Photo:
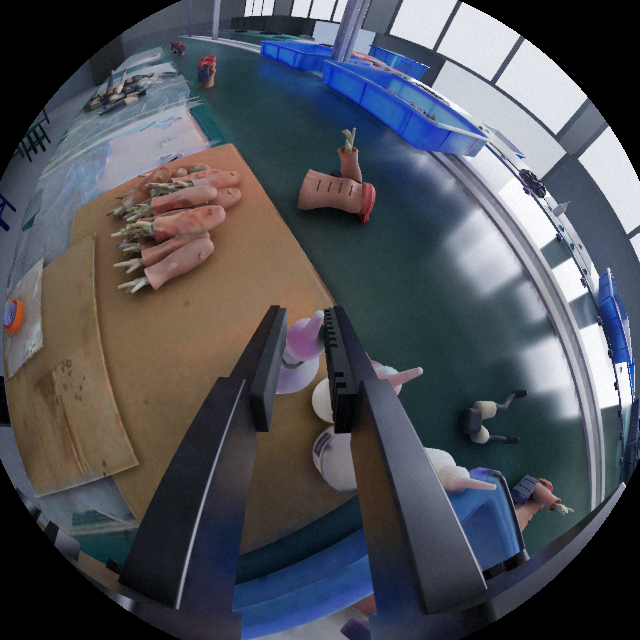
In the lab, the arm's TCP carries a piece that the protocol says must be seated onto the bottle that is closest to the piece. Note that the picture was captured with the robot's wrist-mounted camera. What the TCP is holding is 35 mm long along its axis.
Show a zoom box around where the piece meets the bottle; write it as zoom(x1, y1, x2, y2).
zoom(260, 290, 360, 390)
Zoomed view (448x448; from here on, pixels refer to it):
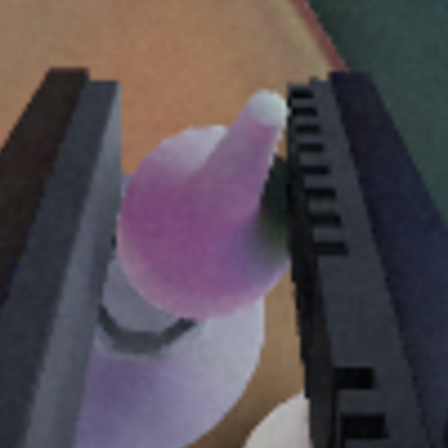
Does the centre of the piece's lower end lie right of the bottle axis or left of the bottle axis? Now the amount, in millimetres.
5 mm right
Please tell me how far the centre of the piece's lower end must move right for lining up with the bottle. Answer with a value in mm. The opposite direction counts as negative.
-5
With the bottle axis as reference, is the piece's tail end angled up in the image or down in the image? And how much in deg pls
1° up
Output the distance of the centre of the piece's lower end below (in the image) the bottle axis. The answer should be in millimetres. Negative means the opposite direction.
-5
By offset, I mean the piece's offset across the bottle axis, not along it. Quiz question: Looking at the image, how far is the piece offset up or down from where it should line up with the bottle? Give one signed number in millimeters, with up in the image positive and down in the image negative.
+5 mm
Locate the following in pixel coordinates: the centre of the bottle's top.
(145, 284)
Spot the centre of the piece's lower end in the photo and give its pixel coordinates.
(199, 238)
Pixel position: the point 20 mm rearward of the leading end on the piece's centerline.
(229, 174)
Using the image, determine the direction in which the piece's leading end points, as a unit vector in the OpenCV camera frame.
[-0.18, 0.34, 0.92]
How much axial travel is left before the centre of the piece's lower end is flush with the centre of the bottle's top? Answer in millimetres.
Can't tell exactly from nearly end-on: about 0 to 10 mm. A look from the side would help.
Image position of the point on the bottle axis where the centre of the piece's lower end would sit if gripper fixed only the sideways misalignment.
(146, 281)
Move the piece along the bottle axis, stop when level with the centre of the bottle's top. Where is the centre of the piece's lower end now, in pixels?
(197, 241)
